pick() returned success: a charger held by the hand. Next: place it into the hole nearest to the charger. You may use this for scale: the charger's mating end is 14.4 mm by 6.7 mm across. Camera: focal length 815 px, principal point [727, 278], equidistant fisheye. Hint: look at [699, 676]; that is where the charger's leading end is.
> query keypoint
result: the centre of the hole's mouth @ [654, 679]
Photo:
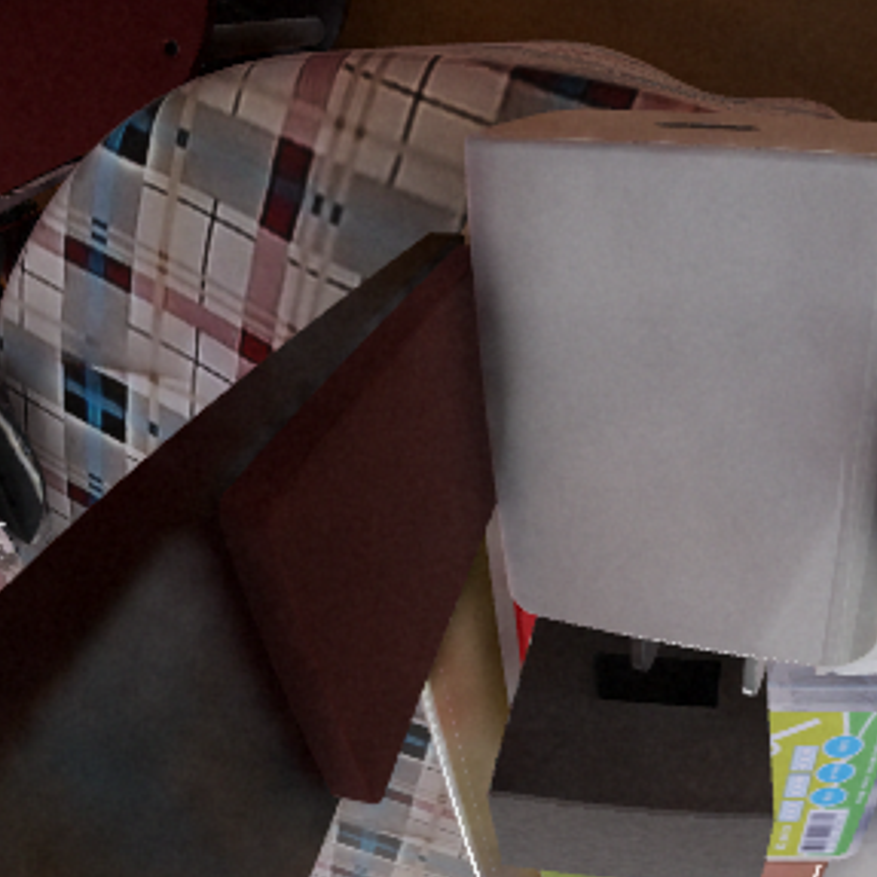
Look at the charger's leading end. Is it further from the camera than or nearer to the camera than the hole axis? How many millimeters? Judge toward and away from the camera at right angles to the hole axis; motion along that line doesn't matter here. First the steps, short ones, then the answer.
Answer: Leading end at [699, 676], hole at [654, 679]
Gap along the axis ≈ 3.2 mm
Pushed straight in, it lands at [698, 694]
Its miss has a component of 11.6 px nearer to the camera
Scale that way ≈ 6.07 px/mm
Offset = 11.6 / 6.07 = 1.9 mm
Answer: 1.9 mm nearer
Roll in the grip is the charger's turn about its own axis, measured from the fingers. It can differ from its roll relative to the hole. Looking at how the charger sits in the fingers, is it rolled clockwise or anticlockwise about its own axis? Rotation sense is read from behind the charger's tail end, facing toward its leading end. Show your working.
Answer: Across its leading end, its midline runs from [640, 663] to [760, 687]
Square in the fingers, that would run from [637, 674] to [761, 676]
So it's rolled about 15° clockwise
Answer: clockwise
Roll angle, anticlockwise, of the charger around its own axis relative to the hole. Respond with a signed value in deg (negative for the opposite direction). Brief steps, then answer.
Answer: Across its leading end, its midline runs from [640, 663] to [760, 687]
Matched to the hole, that would run from [637, 673] to [761, 676]
So it's rolled about 15° clockwise
Answer: -15
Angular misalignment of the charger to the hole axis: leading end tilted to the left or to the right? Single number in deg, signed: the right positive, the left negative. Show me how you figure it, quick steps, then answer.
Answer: Leading end at [699, 676]
50 mm back along its center line: [702, 249]
If it were straight, that would be at [733, 252]
The difference has a component of 31.5 px to the left
At about 11.78 px/mm, that's 31.5 / 11.78 = 2.7 mm
Its tail end leans asin(2.7 / 50) = 3° that way, so its leading end points to the right
Answer: 3
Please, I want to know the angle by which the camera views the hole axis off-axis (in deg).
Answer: 43
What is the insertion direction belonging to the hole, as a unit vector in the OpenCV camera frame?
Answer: [-0.07, 0.94, 0.32]
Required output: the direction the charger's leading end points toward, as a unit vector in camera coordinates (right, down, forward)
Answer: [-0.02, 0.95, 0.31]
